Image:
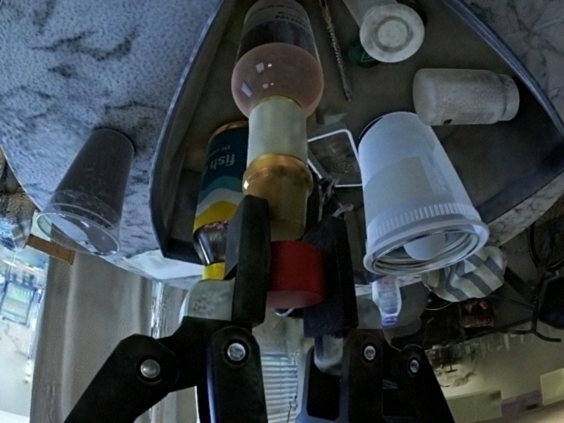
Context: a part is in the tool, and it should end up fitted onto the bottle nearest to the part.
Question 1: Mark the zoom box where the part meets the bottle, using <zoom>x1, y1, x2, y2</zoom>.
<zoom>190, 170, 360, 340</zoom>
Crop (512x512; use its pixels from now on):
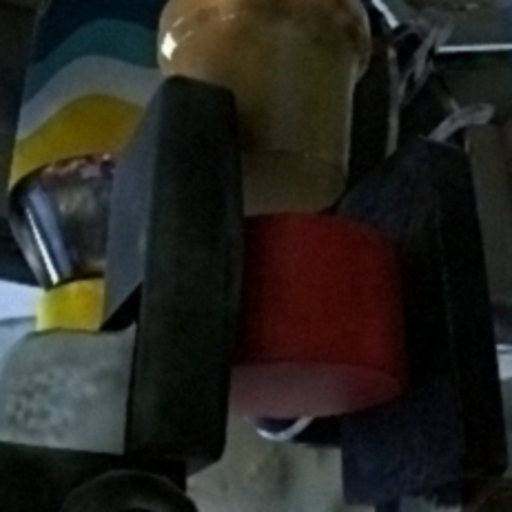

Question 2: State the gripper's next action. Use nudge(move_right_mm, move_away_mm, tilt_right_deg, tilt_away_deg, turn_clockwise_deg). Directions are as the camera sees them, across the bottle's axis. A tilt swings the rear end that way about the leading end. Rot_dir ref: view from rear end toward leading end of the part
nudge(-1.8, 2.6, 0, 1, 0)

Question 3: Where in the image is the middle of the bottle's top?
[266, 189]

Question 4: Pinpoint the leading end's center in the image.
[284, 260]

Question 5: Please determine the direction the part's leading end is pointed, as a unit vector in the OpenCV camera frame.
[-0.01, -0.85, 0.53]

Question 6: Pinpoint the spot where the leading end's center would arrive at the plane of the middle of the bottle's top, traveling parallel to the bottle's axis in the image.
[282, 178]
